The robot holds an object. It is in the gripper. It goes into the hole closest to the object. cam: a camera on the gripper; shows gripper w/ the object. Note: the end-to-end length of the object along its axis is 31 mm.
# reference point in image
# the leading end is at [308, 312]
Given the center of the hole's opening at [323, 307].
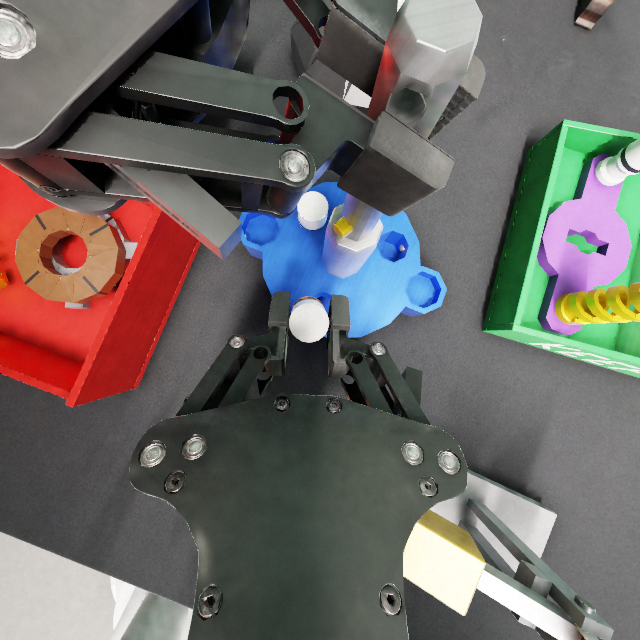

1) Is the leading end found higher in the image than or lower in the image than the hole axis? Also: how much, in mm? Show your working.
Leading end at [308, 312], hole at [323, 307]
Gap along the axis ≈ 15.2 mm
Pushed straight in, it lands at [308, 314]
Its miss has a component of 6.4 px down in the image
Scale that way ≈ 1.63 px/mm
Offset = 6.4 / 1.63 = 3.9 mm
Answer: 3.9 mm lower

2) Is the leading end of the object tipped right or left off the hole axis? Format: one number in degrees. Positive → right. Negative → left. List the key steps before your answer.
Leading end at [308, 312]
30 mm back along its center line: [309, 322]
If it were straight, that would be at [307, 306]
The difference has a component of 1.4 px right
At about 2.25 px/mm, that's 1.4 / 2.25 = 0.6 mm
Its rear end leans asin(0.6 / 30) = 1° that way, so its leading end points left
Answer: -1

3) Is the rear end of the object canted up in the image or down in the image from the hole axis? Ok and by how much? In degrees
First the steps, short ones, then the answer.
Leading end at [308, 312]
30 mm back along its center line: [309, 322]
If it were straight, that would be at [307, 306]
The difference has a component of 16.2 px down in the image
At about 2.24 px/mm, that's 16.2 / 2.24 = 7.2 mm
Its rear end leans asin(7.2 / 30) = 14° that way, so its leading end points up in the image
Answer: 14° down
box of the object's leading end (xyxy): [291, 295, 324, 327]
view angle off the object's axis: 9°
